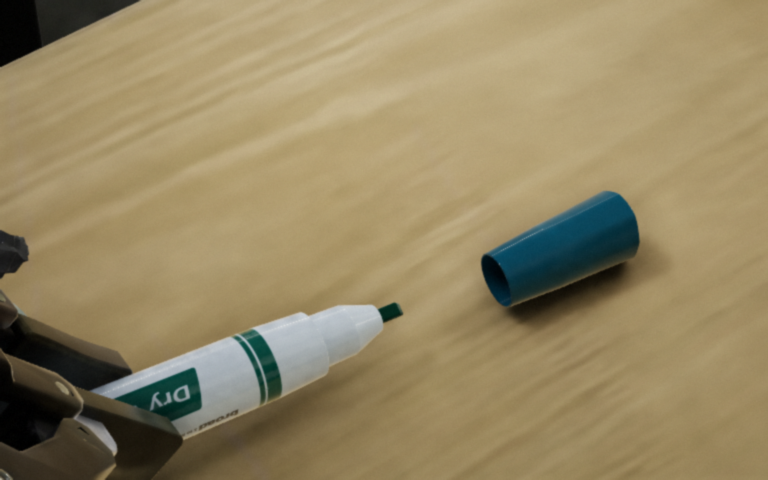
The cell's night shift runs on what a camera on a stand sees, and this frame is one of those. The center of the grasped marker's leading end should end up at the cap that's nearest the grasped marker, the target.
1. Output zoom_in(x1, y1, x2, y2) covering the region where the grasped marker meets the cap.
zoom_in(280, 130, 550, 400)
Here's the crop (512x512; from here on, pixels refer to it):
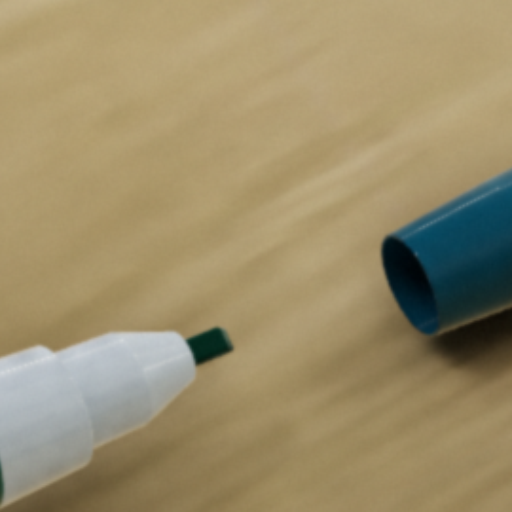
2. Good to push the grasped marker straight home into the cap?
Not yet. Tilt the grasped marker's back end 2° down in the image and 3° farther from the camera, pivoting on its leading end. Shift the grasped marker 3.4 mm down in the image and 2.9 mm farther from the camera. Then slide it straight in.
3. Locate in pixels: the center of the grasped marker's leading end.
(233, 336)
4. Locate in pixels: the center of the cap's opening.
(410, 285)
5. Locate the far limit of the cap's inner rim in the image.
(393, 293)
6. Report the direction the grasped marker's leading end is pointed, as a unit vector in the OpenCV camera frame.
[0.86, -0.34, 0.39]
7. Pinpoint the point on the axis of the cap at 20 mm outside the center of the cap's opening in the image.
(272, 349)
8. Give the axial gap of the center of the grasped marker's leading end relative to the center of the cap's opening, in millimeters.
24.8 mm
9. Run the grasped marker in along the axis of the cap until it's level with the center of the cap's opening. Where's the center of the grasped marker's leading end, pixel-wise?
(406, 256)
